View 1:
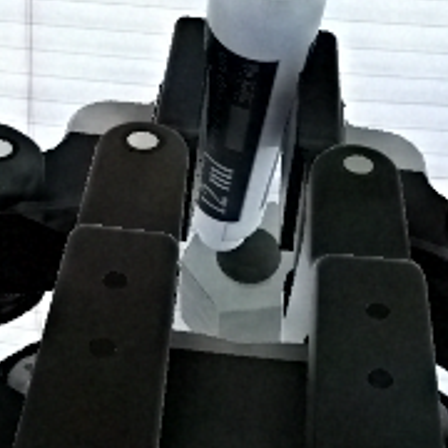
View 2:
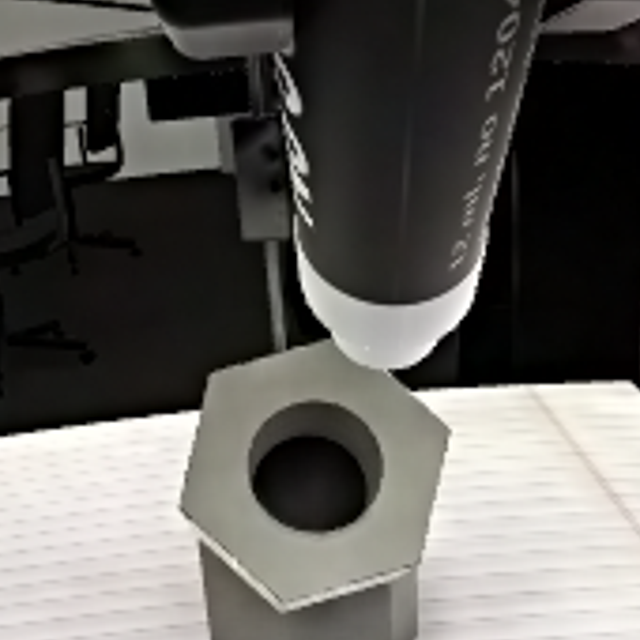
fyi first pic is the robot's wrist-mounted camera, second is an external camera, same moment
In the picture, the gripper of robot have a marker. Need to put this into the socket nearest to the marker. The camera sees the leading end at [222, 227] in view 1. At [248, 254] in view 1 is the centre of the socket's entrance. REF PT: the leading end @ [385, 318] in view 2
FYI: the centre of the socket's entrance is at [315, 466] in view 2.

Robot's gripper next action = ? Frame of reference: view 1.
Swing the marker's tail end 3° left and 6° farther from the camera, pivoting on its leading end. Move the marker 7 mm right and 11 mm farther from the camera. Then push it straight in.
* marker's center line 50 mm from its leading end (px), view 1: [241, 130]
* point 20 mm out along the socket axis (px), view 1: [253, 220]
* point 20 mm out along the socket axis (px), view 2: [321, 441]
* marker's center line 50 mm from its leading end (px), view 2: [400, 59]
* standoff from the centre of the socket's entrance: 34 mm
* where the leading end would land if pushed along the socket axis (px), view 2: [361, 385]
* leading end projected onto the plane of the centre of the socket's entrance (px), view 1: [218, 286]
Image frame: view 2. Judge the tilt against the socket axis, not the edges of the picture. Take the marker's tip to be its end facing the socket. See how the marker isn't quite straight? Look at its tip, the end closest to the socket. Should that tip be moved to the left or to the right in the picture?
Left
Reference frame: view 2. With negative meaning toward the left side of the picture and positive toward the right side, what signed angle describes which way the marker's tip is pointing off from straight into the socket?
+4°
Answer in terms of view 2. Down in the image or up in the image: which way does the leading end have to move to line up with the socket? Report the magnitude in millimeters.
down, 11 mm
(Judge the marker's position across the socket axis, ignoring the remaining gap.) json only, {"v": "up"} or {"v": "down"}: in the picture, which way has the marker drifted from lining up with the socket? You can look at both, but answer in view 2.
{"v": "up"}
